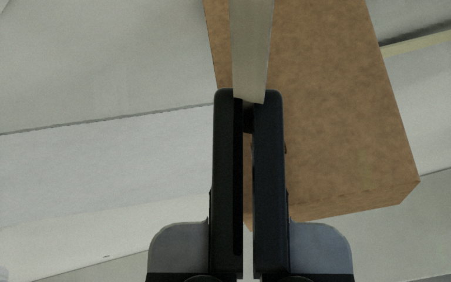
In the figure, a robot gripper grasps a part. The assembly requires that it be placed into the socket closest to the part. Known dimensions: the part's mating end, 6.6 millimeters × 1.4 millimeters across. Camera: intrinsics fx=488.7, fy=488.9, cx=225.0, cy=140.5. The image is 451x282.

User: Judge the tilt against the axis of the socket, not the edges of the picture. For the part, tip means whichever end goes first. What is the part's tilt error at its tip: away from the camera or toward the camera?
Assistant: The tip is off by 2° away from the camera.

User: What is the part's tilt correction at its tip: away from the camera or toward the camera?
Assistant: The tip needs 2° toward the camera.

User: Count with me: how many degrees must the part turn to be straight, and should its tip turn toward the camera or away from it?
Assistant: 2 degrees, toward the camera.

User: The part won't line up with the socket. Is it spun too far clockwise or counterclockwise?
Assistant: It's spun 22° too far clockwise.

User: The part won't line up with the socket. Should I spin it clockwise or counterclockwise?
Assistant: Spin it 22° counterclockwise.

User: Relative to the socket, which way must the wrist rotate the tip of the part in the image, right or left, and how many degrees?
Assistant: Right, 6 degrees

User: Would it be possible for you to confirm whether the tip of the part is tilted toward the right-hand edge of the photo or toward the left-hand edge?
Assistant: It is tilted toward the left-hand edge.

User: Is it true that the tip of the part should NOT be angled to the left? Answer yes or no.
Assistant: yes

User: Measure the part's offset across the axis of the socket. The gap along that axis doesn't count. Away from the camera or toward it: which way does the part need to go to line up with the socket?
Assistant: away

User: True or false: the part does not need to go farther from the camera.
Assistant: False

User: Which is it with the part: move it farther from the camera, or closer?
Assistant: Move it farther from the camera, 2.1 mm.

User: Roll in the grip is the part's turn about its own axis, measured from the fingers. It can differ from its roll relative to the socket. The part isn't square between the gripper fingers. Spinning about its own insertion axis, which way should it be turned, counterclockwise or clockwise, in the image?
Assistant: counterclockwise

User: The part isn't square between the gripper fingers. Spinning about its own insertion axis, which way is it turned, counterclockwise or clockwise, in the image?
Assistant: clockwise

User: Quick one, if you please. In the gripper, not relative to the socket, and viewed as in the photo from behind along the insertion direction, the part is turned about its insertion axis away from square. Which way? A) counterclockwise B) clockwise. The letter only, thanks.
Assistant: B

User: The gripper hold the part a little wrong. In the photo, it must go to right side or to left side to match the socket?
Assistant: Right side
